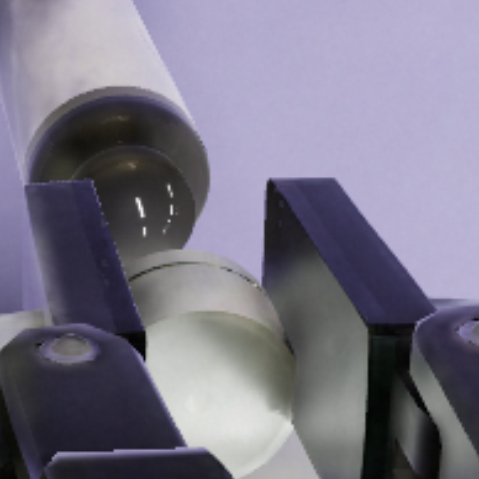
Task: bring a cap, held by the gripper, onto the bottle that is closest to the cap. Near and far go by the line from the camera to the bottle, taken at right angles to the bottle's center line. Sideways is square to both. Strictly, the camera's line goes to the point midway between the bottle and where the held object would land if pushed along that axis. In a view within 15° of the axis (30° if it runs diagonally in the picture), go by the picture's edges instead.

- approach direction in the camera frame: [-0.06, -0.45, 0.89]

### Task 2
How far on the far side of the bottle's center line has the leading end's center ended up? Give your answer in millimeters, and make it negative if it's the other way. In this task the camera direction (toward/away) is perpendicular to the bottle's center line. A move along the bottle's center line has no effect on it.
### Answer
-1.7

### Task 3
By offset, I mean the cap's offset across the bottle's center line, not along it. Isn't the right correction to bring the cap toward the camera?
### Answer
No
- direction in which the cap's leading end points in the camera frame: [-0.04, -0.40, 0.92]
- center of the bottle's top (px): (132, 219)
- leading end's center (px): (175, 338)
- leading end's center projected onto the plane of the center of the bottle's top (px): (127, 208)
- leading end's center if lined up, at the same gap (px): (180, 350)
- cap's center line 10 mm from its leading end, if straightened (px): (194, 390)

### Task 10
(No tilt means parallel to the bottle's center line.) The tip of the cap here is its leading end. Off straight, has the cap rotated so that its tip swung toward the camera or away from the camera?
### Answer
Away from the camera

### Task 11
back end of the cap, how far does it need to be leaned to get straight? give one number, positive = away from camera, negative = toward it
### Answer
+4°
